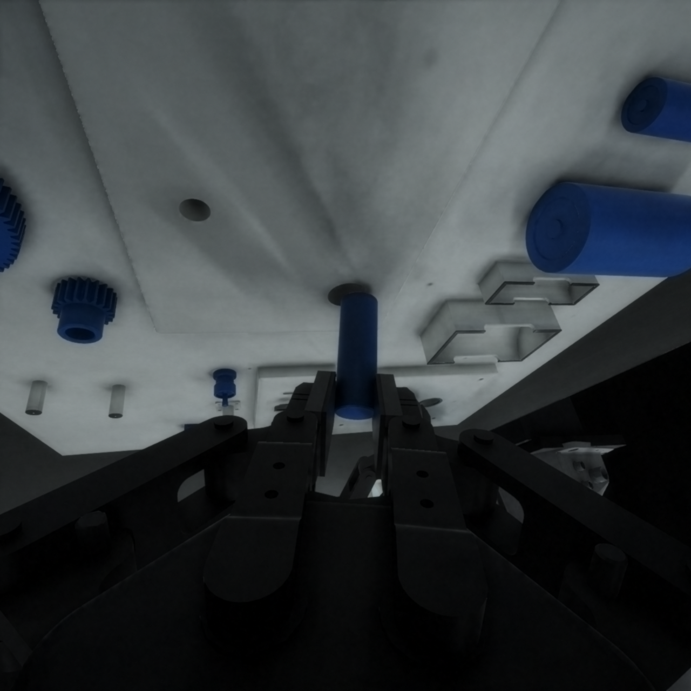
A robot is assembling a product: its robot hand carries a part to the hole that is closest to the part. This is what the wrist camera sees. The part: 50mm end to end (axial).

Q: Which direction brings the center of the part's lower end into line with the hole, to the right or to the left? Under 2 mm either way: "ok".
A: left
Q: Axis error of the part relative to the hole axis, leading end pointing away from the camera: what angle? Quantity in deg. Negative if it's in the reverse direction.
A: +1
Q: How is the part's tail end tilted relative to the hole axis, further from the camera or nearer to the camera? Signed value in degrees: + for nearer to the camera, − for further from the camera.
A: +1
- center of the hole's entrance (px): (347, 295)
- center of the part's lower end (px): (359, 301)
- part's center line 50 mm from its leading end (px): (354, 412)
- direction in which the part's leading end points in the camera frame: [0.05, -0.88, 0.46]
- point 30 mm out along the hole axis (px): (357, 356)
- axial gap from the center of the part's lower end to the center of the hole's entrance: 4.1 mm
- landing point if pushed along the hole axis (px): (357, 293)
